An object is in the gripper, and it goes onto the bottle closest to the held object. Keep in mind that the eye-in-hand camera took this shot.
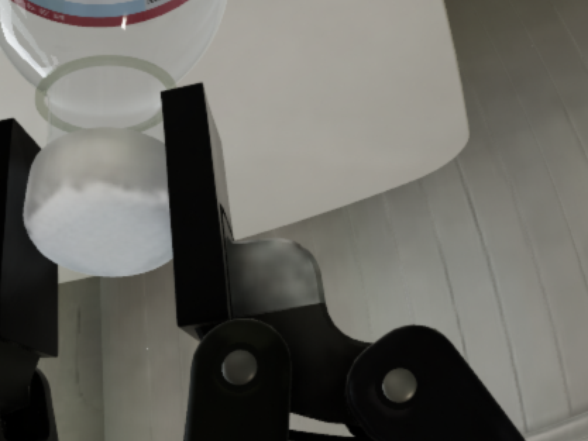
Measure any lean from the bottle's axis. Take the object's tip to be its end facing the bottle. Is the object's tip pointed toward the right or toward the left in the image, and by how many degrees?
Toward the right, 4.7°
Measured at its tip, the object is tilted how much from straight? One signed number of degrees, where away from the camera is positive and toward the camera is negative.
+16.4°
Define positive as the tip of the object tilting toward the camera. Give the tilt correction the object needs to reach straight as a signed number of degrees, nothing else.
16.4
